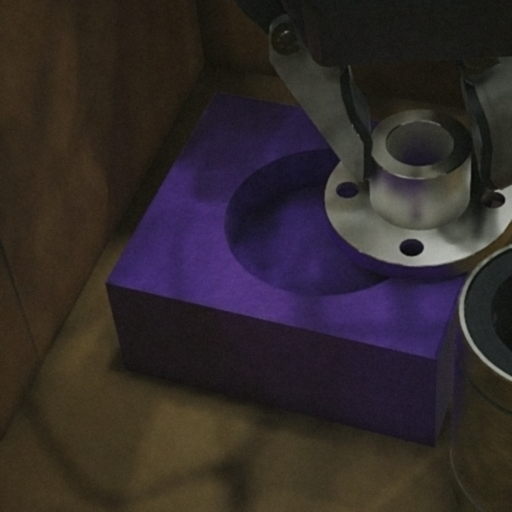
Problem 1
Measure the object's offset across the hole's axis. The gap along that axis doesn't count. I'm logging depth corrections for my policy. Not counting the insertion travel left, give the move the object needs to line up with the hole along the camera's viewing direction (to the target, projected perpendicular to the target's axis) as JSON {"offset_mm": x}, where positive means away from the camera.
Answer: {"offset_mm": -1}

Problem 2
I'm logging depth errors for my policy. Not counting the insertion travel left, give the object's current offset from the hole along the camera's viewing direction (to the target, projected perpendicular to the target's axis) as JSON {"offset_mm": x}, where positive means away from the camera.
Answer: {"offset_mm": 1}

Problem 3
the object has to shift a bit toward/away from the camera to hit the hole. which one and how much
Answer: toward, 1 mm

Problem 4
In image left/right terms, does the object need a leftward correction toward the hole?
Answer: Yes

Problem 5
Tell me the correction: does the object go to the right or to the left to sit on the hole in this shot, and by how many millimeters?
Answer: To the left, 27 millimeters

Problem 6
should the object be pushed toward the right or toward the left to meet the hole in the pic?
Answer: toward the left
